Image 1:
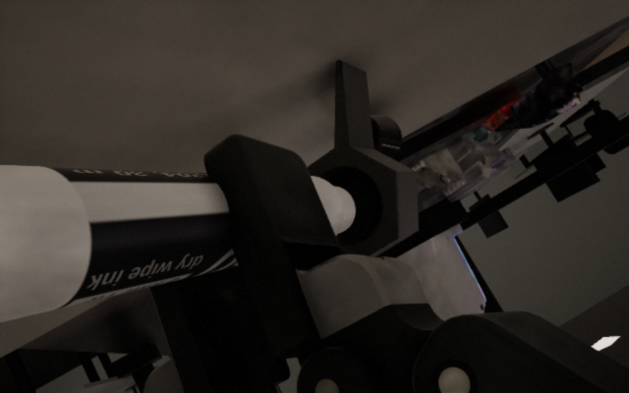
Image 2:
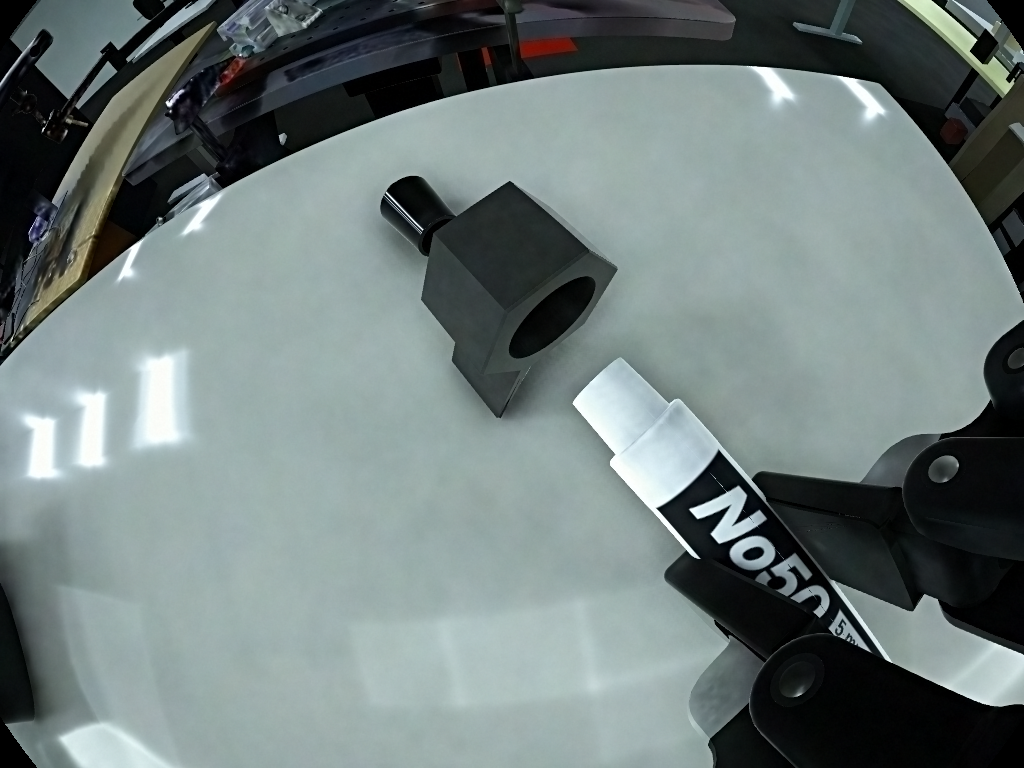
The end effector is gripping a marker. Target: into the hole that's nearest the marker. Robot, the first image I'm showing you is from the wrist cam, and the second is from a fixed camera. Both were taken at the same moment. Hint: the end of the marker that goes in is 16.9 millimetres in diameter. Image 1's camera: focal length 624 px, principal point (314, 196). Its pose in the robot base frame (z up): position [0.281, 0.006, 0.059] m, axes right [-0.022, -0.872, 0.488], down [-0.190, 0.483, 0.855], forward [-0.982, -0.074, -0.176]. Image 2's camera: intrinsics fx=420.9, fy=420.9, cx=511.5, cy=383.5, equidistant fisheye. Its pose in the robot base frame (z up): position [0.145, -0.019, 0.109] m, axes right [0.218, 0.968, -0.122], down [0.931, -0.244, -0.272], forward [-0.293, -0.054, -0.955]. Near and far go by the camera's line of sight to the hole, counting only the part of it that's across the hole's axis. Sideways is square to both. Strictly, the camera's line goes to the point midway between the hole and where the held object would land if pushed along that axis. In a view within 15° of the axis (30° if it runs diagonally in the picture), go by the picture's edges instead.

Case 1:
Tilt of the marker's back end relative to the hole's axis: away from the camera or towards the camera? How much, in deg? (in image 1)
away, 3.2°

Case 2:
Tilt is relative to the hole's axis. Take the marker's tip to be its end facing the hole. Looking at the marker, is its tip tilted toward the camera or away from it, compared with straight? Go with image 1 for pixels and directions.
toward

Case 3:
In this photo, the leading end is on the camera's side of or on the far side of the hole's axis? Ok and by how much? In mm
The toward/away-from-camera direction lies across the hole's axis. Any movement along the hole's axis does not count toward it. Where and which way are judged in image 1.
camera's side, 2.7 mm

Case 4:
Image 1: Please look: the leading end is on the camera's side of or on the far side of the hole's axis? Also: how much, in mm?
camera's side, 2.7 mm
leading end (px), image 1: (333, 210)
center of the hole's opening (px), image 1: (343, 206)
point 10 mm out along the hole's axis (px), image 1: (330, 208)
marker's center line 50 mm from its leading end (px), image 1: (216, 221)
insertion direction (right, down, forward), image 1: [0.40, -0.04, 0.92]
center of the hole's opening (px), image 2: (553, 319)
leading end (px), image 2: (597, 381)
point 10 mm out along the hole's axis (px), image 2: (588, 356)
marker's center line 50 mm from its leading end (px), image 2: (770, 575)
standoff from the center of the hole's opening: 14.9 mm
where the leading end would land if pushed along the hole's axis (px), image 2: (544, 322)
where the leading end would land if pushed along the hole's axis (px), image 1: (353, 206)

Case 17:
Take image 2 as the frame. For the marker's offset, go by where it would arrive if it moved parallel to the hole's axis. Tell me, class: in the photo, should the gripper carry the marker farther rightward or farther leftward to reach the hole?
It should carry it farther rightward.

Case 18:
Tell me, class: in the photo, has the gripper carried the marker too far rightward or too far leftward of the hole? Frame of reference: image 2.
It has carried it too far leftward.
